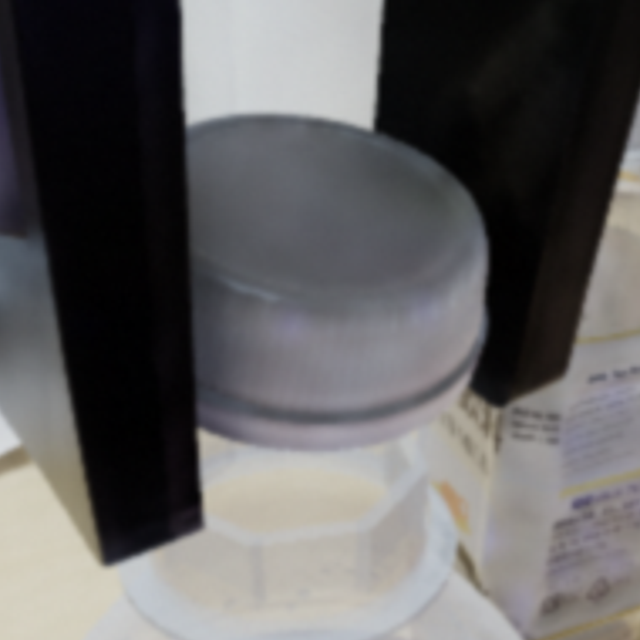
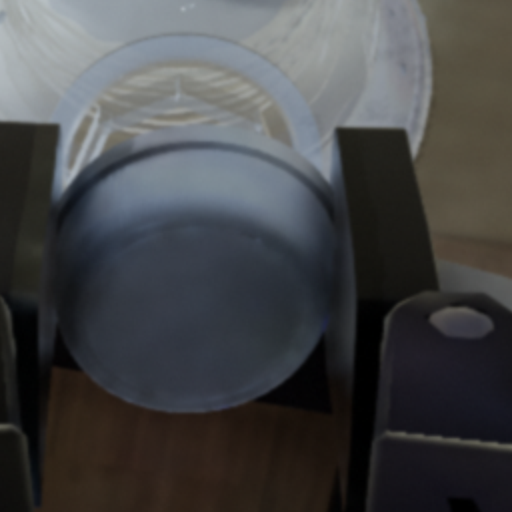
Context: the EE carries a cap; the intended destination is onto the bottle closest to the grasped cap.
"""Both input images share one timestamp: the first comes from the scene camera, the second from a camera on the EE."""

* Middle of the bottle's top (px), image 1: [288, 452]
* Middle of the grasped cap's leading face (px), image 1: [299, 323]
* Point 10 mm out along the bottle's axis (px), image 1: [283, 349]
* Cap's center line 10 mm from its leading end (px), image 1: [312, 216]
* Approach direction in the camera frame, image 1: [-0.05, 0.80, 0.59]
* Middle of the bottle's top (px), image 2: [179, 203]
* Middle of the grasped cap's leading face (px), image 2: [196, 241]
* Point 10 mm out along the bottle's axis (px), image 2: [181, 234]
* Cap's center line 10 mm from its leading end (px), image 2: [196, 302]
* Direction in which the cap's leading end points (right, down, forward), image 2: [-0.04, -0.53, 0.84]
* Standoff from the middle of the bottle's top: 1.18 cm
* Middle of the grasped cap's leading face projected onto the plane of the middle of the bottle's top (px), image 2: [193, 203]
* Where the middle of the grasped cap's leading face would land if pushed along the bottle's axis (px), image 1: [304, 447]
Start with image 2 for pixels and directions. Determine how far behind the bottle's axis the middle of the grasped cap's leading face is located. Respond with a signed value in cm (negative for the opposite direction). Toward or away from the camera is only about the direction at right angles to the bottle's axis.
0.02
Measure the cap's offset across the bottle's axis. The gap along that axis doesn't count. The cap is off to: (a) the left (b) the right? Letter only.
b
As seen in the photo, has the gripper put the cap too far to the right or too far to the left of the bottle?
It has put it too far to the right.
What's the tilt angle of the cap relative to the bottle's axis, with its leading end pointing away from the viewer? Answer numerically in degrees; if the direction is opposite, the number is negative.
-15
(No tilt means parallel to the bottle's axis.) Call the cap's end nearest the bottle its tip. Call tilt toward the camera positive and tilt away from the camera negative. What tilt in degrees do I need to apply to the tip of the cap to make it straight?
-15°
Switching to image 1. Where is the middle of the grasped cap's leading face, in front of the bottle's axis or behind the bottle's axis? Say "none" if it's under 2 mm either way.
none
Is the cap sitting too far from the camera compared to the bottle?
Yes
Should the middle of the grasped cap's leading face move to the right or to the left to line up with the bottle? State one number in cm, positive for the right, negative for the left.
-0.14
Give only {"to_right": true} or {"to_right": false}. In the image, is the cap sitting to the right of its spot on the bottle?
{"to_right": true}
